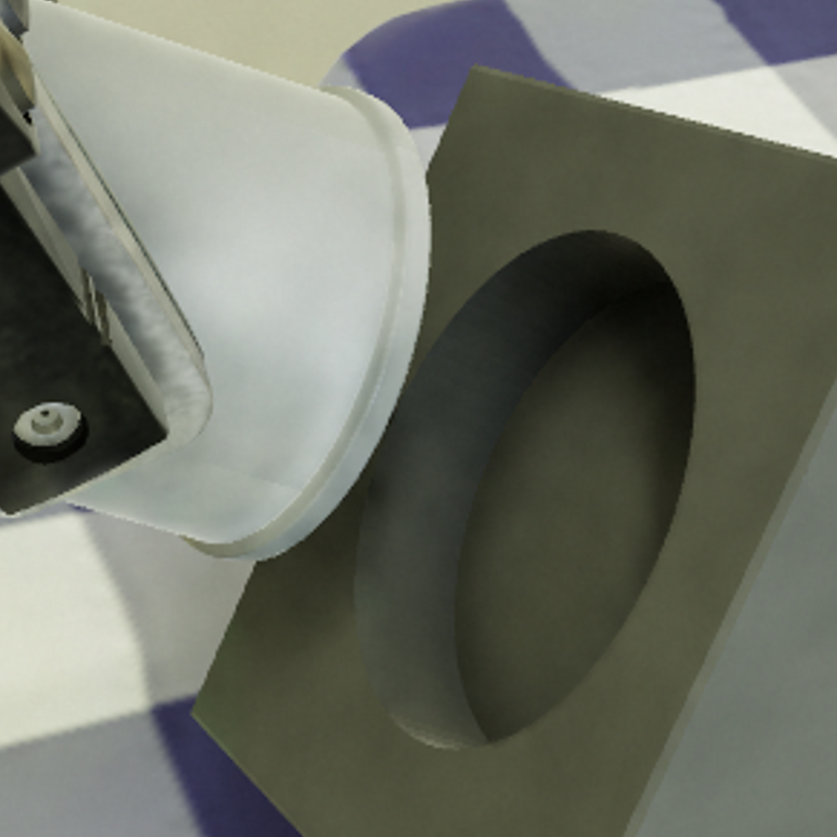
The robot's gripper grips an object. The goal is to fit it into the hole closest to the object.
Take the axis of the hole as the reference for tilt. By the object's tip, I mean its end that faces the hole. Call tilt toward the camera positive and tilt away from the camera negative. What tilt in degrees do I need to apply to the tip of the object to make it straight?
+2.6°
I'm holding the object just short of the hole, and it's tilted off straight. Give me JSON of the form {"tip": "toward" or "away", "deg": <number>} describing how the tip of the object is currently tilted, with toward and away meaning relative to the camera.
{"tip": "away", "deg": 2.6}
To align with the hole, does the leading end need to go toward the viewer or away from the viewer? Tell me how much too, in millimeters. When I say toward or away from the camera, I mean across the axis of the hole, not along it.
Toward, 20 mm
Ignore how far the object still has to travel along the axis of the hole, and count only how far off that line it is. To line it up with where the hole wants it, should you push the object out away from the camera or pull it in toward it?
Pull in
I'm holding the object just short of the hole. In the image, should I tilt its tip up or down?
Down
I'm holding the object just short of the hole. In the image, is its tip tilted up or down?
Up
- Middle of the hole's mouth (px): (509,485)
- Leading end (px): (289,327)
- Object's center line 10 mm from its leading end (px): (196,298)
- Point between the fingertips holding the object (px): (67,307)
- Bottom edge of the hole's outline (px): (409,735)
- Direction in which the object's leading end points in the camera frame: [0.80, 0.20, 0.57]
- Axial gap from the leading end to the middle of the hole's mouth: 16 mm
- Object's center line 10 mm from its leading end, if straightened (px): (197,289)
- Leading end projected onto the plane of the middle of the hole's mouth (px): (427,383)
